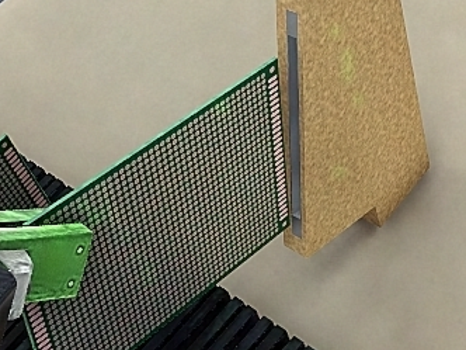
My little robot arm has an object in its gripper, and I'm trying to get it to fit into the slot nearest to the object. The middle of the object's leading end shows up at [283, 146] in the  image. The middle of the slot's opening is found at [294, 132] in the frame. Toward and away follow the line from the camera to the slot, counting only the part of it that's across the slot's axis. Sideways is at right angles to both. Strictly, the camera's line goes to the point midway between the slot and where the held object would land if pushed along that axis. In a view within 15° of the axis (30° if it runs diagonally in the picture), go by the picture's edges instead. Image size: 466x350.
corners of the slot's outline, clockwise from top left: [287, 34], [296, 38], [300, 219], [292, 215]
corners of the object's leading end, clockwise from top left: [274, 56], [278, 58], [290, 225], [287, 223]
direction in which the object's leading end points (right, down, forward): [0.75, -0.47, 0.47]
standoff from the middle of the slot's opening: 5.4 mm
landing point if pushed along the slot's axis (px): [292, 139]
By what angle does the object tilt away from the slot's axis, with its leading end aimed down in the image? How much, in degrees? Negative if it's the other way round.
-2
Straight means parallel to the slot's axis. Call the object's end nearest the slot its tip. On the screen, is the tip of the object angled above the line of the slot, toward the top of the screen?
Yes
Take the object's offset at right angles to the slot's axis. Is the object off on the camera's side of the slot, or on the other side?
the other side
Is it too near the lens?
No
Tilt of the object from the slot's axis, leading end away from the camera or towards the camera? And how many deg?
3° towards
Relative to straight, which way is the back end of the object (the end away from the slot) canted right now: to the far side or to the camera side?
Far side
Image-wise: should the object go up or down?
Up
